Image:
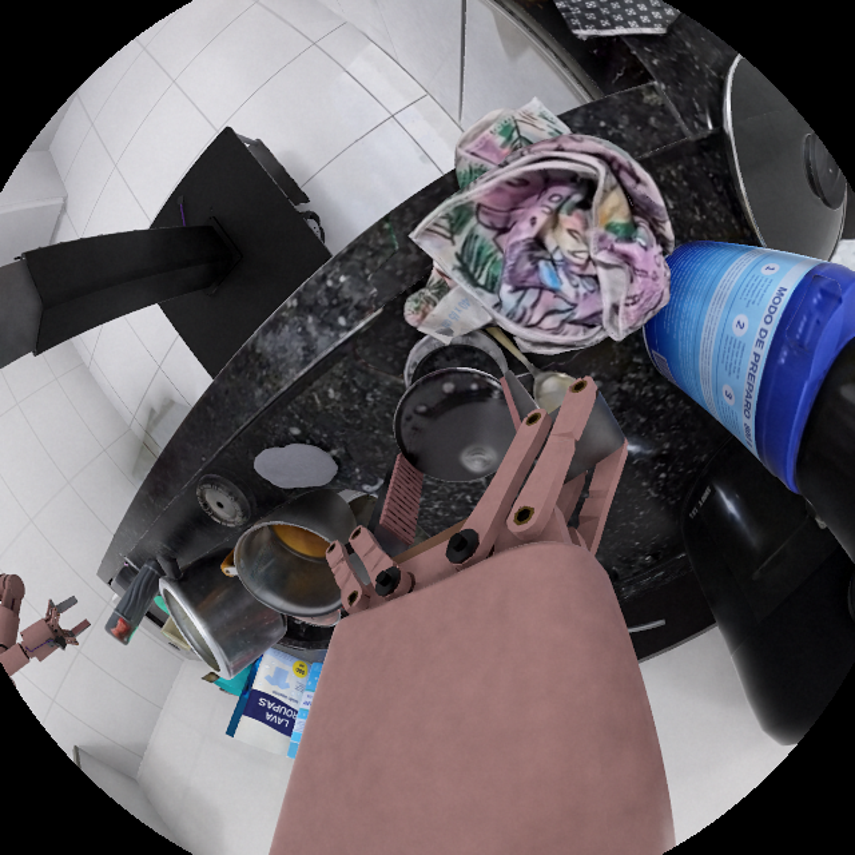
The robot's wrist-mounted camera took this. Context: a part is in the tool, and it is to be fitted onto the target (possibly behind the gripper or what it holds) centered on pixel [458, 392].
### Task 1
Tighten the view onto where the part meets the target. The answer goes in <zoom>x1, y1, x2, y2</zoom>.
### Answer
<zoom>310, 230, 580, 500</zoom>
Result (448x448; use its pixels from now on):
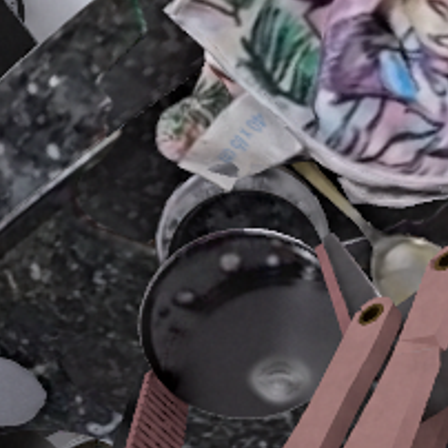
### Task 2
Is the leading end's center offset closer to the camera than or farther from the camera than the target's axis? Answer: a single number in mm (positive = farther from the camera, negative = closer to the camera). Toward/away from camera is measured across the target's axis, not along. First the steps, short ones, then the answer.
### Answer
Leading end at (245, 329), target at (245, 269)
Gap along the axis ≈ 63.0 mm
Pushed straight on, it lands at (245, 256)
Its miss has a component of 13.4 px closer to the camera
Scale that way ≈ 2.13 px/mm
Offset = 13.4 / 2.13 = 6.3 mm
Final answer: -6.3
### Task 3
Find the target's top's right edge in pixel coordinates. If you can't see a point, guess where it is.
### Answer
(325, 269)
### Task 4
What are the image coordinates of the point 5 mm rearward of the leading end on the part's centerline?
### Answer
(246, 336)
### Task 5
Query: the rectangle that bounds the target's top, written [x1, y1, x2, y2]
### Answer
[167, 194, 324, 337]
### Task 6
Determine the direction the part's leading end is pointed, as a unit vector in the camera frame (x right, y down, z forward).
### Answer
[0.06, -0.49, 0.87]
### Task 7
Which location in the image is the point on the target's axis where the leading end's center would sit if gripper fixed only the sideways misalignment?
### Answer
(246, 345)
